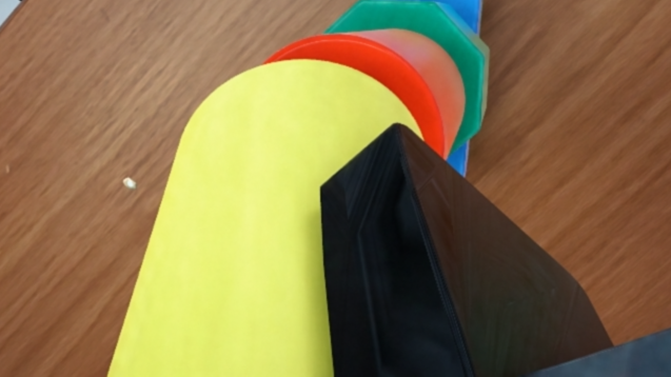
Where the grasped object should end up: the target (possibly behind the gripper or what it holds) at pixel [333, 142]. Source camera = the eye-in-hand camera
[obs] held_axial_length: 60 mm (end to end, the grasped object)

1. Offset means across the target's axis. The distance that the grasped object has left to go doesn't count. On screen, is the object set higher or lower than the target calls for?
lower
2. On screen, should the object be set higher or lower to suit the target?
higher
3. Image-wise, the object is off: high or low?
Low
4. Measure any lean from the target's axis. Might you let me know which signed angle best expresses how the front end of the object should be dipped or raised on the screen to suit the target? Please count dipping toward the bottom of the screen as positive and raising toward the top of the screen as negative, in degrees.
+18°
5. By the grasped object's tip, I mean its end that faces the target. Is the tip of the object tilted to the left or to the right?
The tip is tilted to the left.
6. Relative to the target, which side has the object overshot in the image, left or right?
Left
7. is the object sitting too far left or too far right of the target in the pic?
too far left
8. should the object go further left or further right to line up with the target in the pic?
further right
